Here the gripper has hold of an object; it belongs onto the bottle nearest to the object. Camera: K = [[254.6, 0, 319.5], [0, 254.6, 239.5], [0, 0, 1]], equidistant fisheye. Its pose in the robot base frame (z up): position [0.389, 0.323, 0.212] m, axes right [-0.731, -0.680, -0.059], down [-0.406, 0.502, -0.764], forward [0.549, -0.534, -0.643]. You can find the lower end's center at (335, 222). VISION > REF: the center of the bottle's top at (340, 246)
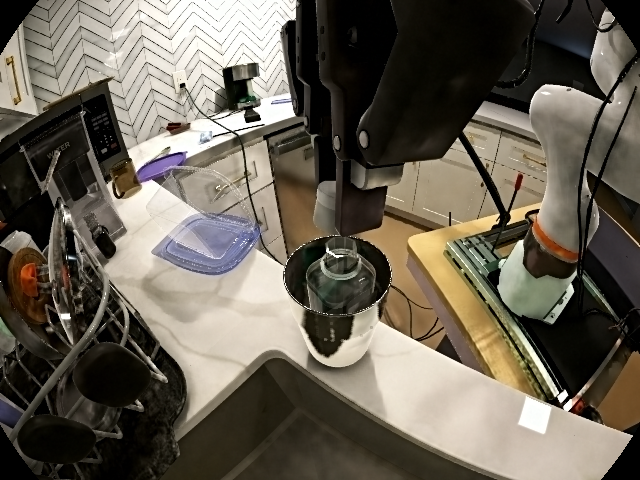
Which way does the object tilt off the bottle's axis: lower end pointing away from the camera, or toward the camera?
toward
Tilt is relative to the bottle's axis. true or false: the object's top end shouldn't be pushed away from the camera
true
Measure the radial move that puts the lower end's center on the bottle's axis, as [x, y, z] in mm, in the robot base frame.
[-1.6, -2.4, 0.0]
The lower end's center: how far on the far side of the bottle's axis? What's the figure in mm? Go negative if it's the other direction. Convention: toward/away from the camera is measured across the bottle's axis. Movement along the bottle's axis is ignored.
-0.8
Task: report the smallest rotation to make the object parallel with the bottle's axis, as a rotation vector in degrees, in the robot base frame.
[-11, 6, 0]
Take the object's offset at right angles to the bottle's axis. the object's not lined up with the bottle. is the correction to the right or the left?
to the right
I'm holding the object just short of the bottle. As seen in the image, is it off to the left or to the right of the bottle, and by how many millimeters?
To the left, 2.7 mm
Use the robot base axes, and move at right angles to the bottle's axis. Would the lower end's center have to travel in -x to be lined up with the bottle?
yes
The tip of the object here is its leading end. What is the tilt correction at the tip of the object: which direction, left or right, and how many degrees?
Right, 11°
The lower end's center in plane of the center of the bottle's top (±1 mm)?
no
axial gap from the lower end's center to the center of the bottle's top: 16.7 mm
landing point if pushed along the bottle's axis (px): (336, 247)
